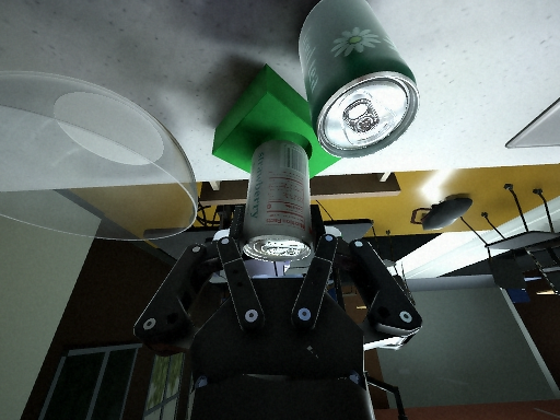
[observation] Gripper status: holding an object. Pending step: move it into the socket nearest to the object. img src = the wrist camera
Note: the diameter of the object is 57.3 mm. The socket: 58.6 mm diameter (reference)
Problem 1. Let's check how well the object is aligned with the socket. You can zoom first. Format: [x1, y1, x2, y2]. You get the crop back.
[170, 130, 360, 320]
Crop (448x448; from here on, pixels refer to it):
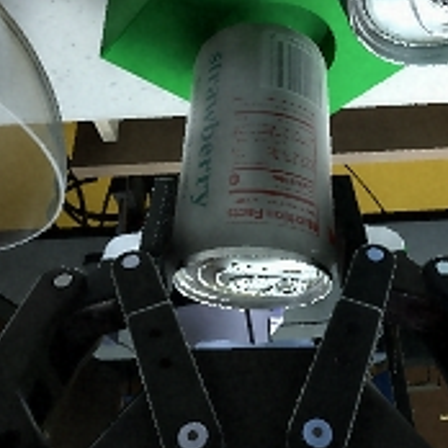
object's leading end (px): [260, 60]
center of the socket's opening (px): [270, 55]
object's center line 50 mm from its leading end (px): [257, 153]
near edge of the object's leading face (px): [257, 17]
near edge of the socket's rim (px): [267, 2]
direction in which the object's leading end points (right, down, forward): [0.03, -0.86, 0.51]
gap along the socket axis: 3.6 mm
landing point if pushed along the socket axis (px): [260, 54]
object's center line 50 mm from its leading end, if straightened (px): [266, 154]
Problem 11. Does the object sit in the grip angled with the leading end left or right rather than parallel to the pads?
right
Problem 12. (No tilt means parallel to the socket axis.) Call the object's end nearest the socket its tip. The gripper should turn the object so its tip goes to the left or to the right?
So the tip goes to the left.
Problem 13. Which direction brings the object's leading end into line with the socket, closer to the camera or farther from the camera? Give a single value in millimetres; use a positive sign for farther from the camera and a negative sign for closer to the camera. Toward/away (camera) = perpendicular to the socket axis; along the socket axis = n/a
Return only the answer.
1.3
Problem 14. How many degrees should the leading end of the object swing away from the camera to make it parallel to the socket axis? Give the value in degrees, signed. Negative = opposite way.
-1.6
